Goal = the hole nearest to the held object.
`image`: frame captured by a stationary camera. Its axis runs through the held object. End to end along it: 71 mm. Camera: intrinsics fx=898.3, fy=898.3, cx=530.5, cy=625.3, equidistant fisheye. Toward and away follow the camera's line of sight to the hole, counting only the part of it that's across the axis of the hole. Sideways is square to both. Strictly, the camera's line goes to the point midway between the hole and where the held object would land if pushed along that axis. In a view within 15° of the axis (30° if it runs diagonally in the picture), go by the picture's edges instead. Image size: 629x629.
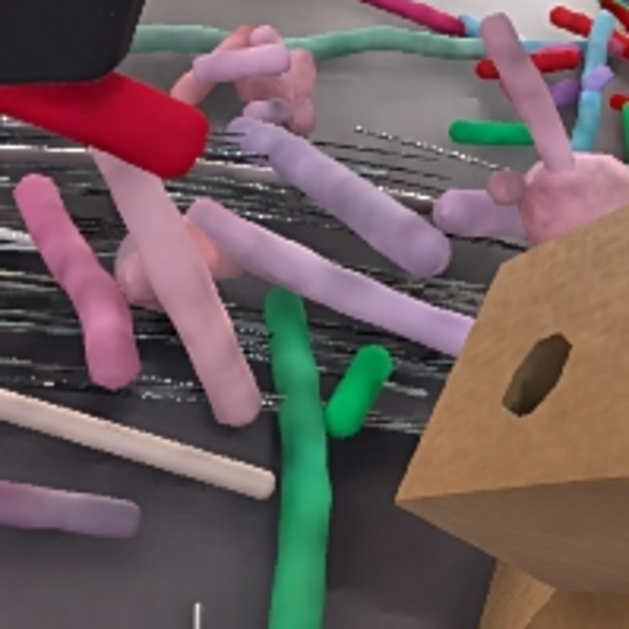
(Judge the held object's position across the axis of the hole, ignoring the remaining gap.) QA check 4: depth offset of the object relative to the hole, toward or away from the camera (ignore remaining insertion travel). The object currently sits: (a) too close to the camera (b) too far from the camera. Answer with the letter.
b
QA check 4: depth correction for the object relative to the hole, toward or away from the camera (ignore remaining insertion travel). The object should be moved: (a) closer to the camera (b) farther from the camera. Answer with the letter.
a
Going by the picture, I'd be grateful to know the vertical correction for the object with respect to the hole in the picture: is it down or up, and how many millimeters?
Down, 1 mm
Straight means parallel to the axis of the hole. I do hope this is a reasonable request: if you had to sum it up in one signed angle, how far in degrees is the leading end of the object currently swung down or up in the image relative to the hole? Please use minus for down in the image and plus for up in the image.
+4°
